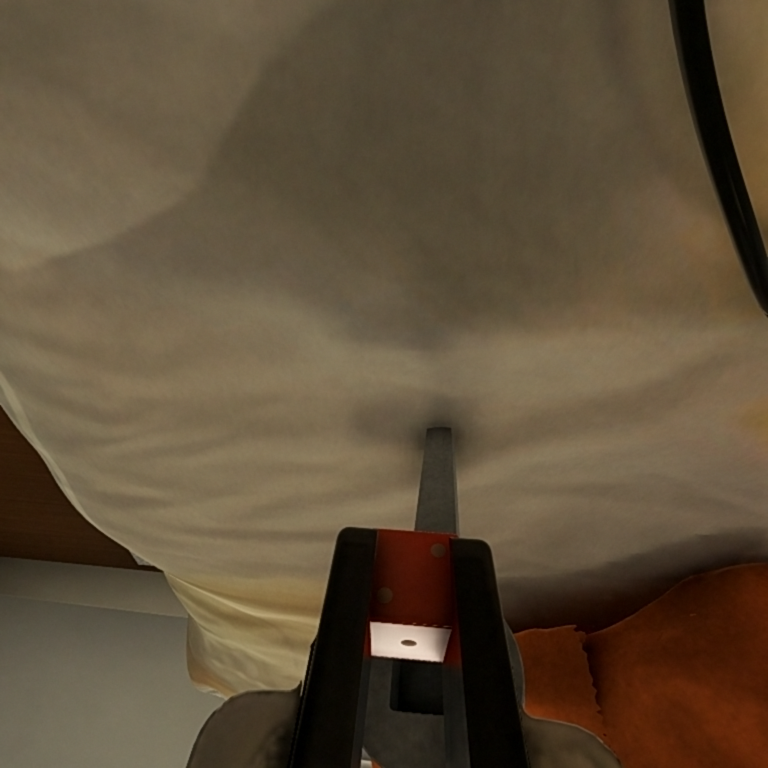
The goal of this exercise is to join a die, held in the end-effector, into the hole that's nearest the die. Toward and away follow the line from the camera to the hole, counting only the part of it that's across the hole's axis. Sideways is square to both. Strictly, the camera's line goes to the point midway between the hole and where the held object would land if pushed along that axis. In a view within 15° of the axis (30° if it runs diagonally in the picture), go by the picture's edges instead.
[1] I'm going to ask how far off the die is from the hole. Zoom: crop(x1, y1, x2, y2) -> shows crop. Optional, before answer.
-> crop(320, 500, 580, 760)
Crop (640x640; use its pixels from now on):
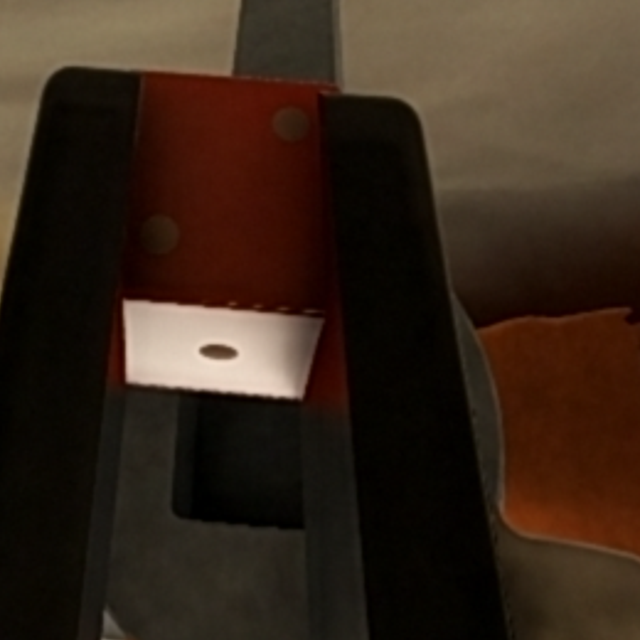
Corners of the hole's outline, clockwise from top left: [186, 310], [364, 319], [367, 535], [168, 518]
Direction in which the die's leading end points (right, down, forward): [0.01, 0.75, 0.66]
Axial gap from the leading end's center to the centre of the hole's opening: 33.0 mm

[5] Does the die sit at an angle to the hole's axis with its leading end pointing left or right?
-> Left
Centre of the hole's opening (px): [270, 415]
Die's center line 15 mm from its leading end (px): [227, 185]
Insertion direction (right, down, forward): [0.20, 0.70, 0.68]

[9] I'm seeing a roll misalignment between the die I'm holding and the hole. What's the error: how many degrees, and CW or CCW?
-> 2° CCW

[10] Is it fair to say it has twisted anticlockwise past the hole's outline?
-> Yes
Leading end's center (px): [220, 281]
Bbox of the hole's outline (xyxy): [168, 310, 367, 535]
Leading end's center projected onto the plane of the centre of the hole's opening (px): [276, 413]
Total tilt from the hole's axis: 11°
